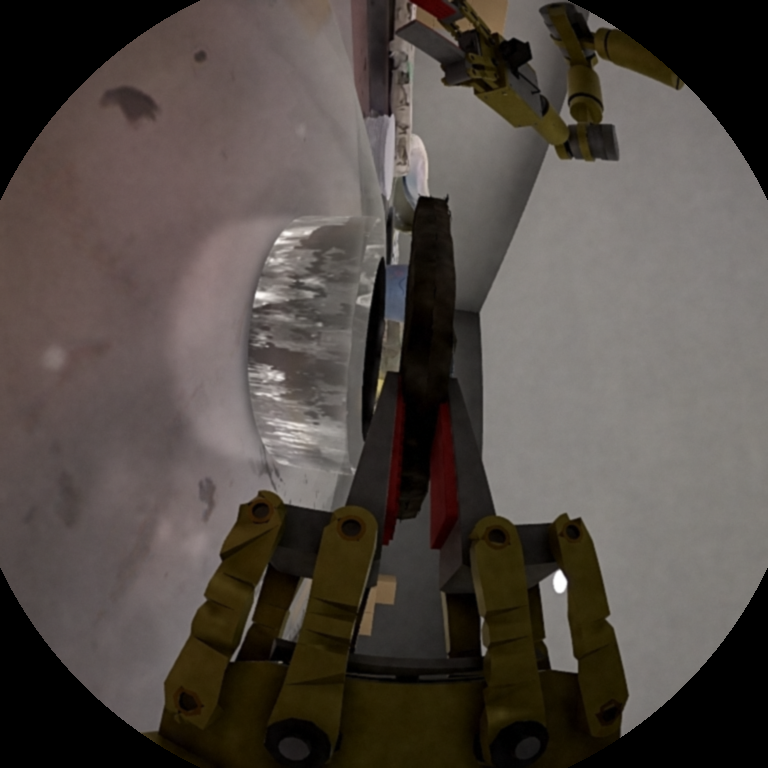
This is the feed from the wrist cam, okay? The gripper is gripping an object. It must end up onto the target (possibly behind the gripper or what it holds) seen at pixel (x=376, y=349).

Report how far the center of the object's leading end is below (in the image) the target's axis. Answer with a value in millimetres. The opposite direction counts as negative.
+7.2

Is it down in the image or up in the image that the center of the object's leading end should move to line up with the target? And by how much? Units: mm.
up, 7.2 mm

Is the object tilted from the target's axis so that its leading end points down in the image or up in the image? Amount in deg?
0°

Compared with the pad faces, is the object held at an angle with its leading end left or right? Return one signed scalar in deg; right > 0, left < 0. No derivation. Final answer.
-90

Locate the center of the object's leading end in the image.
(399, 362)

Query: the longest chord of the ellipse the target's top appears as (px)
186 px

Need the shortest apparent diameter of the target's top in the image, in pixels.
16 px

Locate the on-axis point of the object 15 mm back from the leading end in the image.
(421, 364)

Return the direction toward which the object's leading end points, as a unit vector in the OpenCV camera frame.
[-0.99, -0.10, 0.04]

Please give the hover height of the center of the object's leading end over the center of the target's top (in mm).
17.4 mm

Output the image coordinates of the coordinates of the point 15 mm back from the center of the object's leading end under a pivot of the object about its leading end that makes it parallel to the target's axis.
(421, 364)

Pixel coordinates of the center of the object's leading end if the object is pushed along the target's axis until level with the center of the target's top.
(373, 359)

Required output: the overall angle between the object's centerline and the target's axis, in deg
0°
